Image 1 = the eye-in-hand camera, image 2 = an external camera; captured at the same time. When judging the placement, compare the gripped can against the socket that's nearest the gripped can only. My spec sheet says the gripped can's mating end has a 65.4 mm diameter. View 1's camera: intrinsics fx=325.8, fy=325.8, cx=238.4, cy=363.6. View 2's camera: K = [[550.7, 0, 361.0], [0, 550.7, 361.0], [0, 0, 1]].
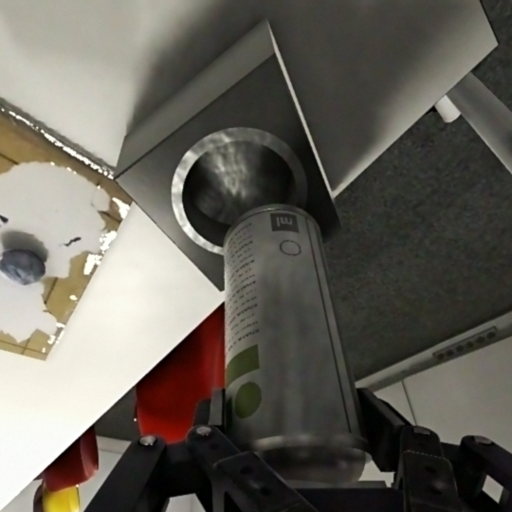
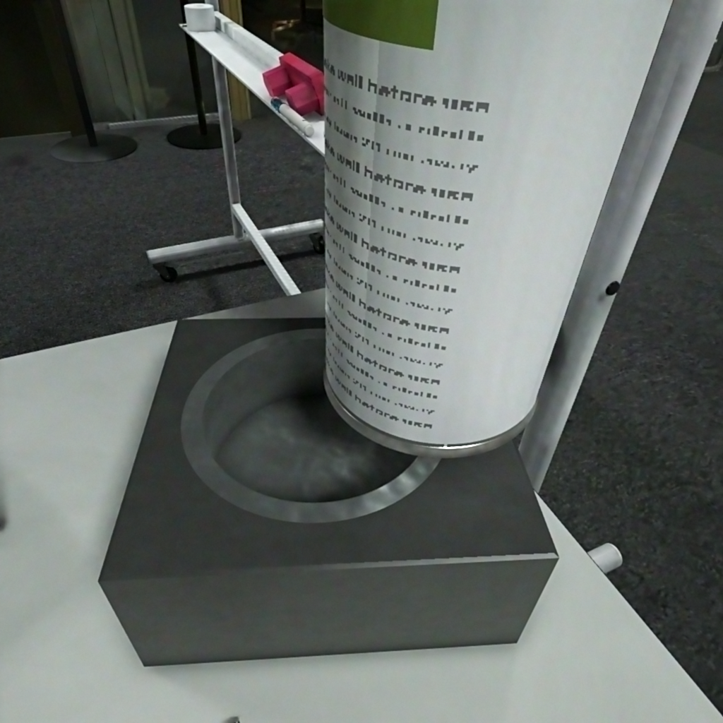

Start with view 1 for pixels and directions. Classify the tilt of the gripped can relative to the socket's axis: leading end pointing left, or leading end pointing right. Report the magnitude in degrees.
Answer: Right, 1°

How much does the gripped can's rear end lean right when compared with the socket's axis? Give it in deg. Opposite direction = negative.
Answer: -1

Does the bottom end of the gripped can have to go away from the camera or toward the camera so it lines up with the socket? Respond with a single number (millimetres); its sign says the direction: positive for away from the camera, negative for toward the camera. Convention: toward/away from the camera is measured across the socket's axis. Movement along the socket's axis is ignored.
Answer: -30

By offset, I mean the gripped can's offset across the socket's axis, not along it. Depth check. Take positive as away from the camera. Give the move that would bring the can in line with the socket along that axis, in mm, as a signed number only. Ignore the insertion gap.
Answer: -30
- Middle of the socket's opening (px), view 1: (239, 203)
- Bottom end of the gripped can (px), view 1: (271, 249)
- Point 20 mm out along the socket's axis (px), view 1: (241, 224)
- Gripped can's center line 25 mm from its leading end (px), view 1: (275, 276)
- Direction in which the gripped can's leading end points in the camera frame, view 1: [-0.03, -0.86, 0.51]
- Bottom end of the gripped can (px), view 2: (429, 374)
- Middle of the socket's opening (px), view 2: (317, 408)
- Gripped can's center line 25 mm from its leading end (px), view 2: (439, 308)
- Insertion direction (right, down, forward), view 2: [-0.03, 0.76, 0.65]
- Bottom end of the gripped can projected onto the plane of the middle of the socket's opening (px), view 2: (426, 396)
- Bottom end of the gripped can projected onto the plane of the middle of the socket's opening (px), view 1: (270, 240)

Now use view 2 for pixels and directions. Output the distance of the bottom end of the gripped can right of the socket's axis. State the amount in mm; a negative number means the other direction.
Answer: 34
